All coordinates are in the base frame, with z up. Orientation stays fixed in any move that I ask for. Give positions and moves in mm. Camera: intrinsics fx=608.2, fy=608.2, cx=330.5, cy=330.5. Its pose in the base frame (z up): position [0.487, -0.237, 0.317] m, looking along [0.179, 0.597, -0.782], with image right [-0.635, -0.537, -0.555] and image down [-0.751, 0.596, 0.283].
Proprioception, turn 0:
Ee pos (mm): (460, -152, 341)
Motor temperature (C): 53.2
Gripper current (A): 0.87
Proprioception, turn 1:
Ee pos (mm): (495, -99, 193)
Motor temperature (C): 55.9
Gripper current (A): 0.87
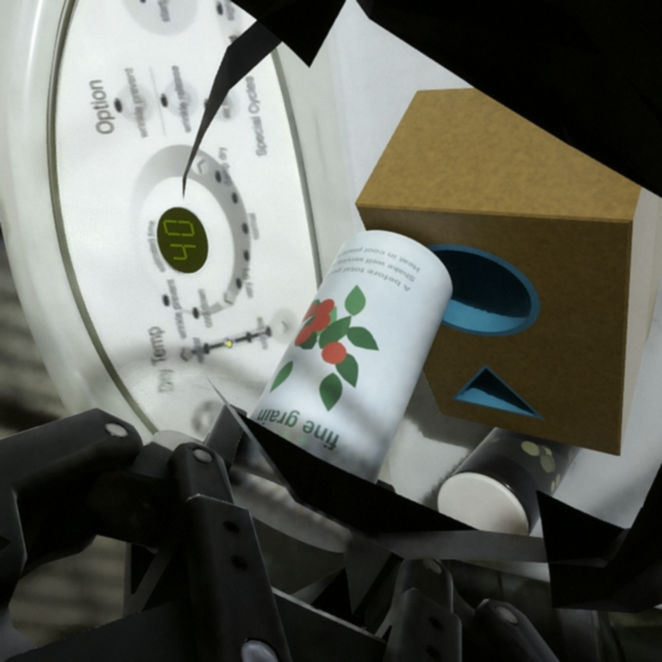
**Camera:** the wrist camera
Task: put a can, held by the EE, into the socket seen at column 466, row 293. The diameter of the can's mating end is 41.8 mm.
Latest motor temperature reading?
55.9 C
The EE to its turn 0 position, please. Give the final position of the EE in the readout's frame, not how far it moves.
(460, -152, 341)
